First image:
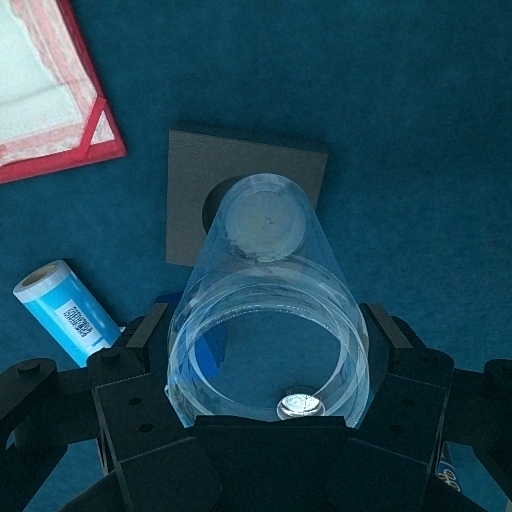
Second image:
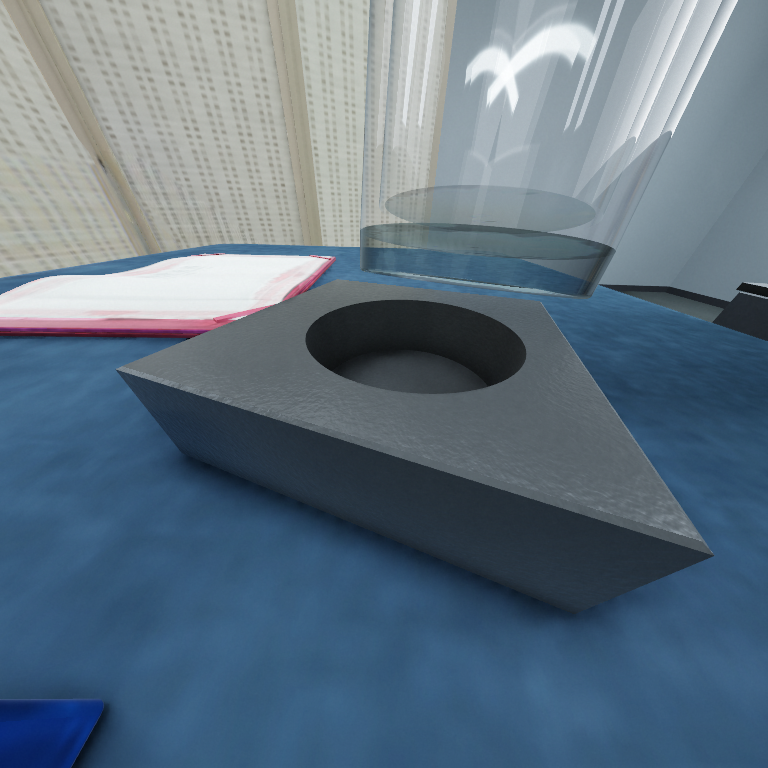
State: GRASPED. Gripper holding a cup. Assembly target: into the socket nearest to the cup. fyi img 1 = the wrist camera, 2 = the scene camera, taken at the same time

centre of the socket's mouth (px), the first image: [247, 219]
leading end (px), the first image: [265, 218]
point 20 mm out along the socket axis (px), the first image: [245, 231]
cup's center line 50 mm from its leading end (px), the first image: [266, 240]
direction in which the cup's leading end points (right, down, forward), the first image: [0.01, -0.35, 0.94]
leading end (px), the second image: [462, 282]
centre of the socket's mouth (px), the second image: [412, 329]
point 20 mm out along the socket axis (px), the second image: [418, 264]
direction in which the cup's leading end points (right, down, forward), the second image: [-0.10, 0.88, 0.45]
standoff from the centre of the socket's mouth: 14 mm
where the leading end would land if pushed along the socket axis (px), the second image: [453, 324]
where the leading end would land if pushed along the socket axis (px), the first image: [266, 209]
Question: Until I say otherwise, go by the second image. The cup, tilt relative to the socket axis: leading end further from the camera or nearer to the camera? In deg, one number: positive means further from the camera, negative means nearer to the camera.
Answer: -10
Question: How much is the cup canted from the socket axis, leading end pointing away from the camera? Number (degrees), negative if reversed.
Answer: -10
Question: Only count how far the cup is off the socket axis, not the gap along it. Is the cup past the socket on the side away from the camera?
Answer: Yes
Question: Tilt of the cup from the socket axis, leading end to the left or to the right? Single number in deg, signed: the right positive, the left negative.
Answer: -3
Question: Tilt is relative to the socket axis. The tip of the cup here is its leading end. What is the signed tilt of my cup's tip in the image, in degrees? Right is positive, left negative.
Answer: -3°
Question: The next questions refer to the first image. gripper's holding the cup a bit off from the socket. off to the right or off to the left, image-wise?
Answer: to the right
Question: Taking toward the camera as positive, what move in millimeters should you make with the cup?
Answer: -10 mm
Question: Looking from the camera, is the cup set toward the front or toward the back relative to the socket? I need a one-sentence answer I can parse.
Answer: It is set toward the front.
